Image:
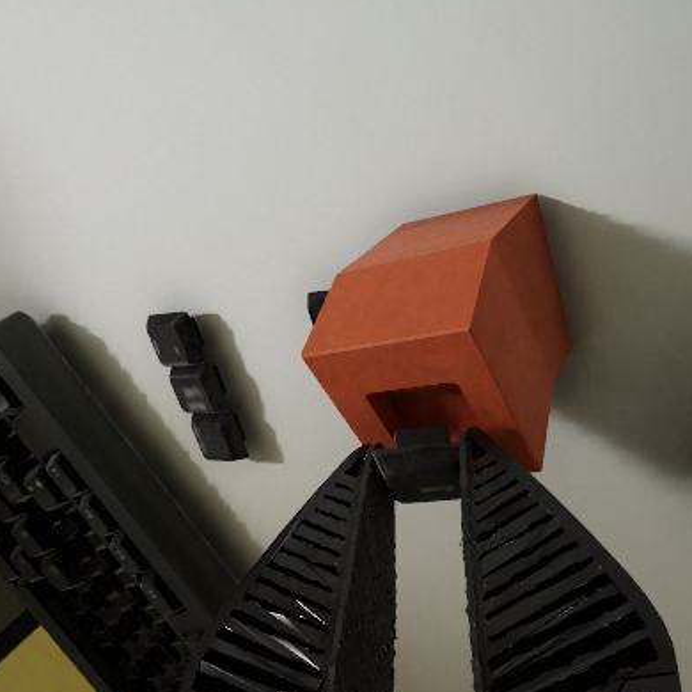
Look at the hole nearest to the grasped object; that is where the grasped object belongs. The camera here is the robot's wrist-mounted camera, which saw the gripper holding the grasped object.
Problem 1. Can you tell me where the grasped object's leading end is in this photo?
(424, 439)
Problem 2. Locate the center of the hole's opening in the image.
(428, 422)
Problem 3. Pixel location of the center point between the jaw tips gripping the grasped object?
(425, 443)
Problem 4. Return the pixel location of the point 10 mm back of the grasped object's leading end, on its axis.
(427, 487)
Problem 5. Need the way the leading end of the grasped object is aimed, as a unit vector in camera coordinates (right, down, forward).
[-0.01, -0.85, 0.53]
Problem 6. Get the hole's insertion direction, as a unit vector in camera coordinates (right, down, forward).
[0.26, -0.70, 0.66]
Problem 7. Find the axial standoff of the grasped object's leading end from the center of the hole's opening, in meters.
0.0040 m
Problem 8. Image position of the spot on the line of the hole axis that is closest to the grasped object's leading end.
(424, 437)
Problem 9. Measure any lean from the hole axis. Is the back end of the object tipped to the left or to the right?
right
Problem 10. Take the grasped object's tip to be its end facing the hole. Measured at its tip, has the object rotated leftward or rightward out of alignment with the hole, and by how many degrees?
Leftward, 16°
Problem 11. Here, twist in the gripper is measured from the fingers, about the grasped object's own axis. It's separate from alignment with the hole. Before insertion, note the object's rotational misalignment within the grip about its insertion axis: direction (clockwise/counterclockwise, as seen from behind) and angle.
Clockwise, 9°
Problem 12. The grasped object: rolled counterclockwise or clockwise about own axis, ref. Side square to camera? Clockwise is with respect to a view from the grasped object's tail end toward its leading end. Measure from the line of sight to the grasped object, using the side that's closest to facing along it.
Counterclockwise
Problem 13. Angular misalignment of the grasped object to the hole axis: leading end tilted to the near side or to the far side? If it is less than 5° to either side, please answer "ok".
Near side
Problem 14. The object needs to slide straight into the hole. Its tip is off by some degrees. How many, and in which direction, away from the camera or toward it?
10 degrees, toward the camera.
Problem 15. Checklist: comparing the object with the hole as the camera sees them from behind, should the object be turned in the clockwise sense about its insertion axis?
No
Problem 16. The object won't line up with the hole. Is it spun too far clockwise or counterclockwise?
It's spun 17° too far clockwise.
